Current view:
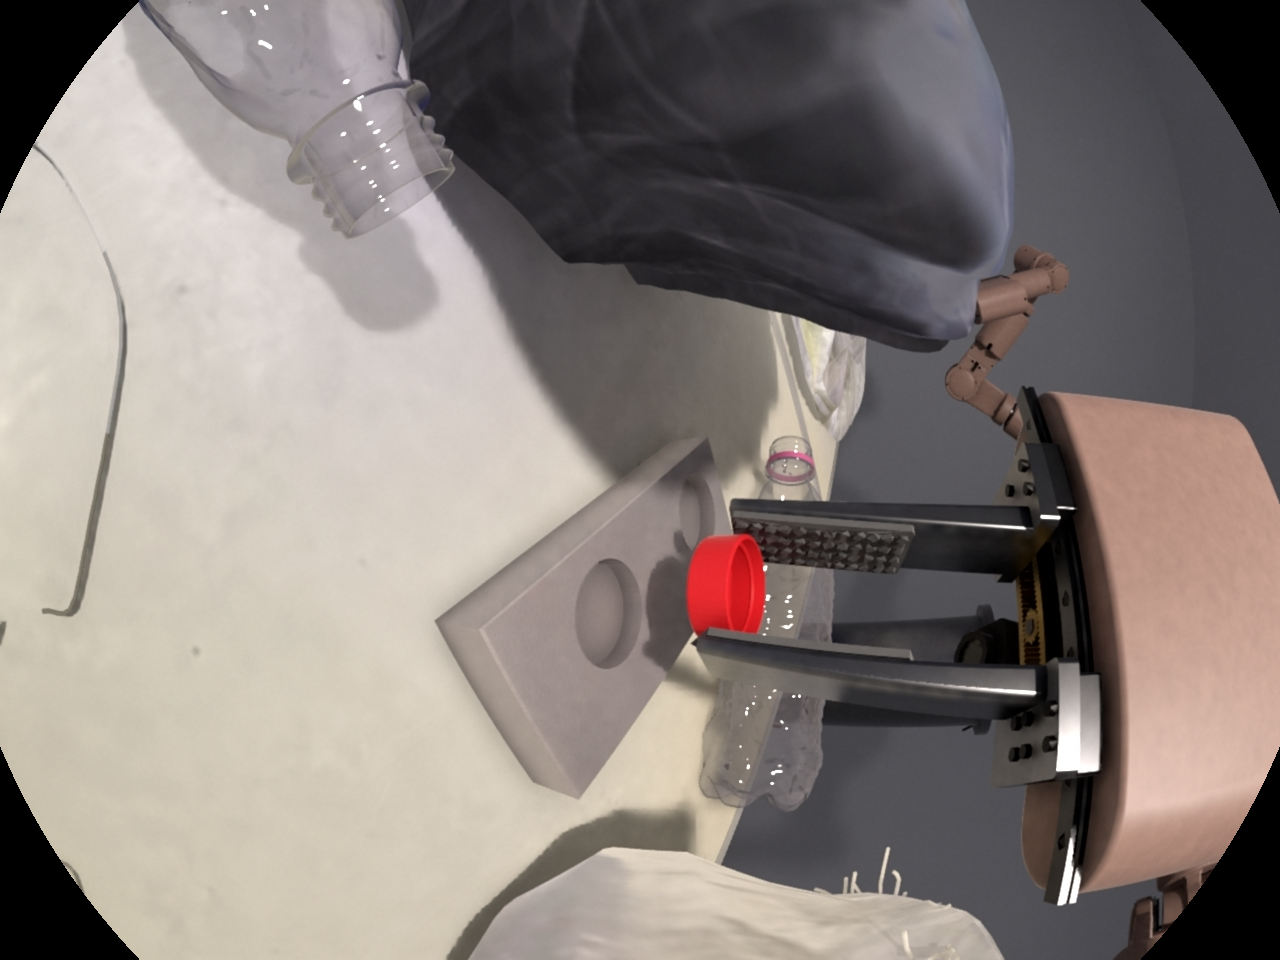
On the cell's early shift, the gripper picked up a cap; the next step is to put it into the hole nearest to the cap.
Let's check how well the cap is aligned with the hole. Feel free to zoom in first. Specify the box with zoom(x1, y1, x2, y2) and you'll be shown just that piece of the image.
zoom(480, 470, 730, 720)
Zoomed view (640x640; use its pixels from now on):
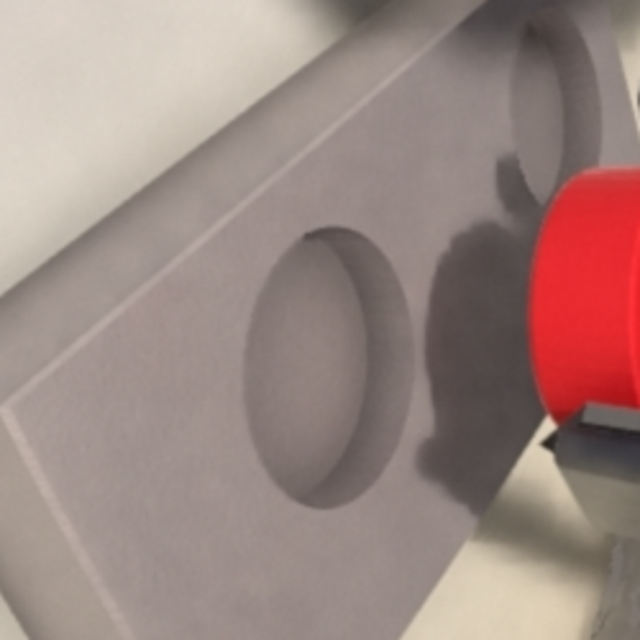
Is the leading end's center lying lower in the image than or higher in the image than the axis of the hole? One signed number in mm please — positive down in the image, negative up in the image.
-7.5
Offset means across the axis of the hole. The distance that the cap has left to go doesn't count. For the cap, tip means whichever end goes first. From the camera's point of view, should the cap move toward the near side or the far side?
Toward the near side.
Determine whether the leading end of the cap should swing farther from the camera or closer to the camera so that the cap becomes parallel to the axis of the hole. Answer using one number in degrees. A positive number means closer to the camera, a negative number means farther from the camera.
0.0
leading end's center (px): (588, 307)
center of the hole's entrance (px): (336, 368)
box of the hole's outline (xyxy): [242, 226, 414, 508]
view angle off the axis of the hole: 53.7 degrees
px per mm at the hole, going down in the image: 9.1
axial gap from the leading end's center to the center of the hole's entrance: 23.3 mm
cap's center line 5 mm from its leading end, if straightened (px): (630, 307)
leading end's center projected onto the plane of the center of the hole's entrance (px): (408, 305)
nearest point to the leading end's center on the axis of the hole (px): (527, 378)
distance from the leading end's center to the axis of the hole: 15.7 mm
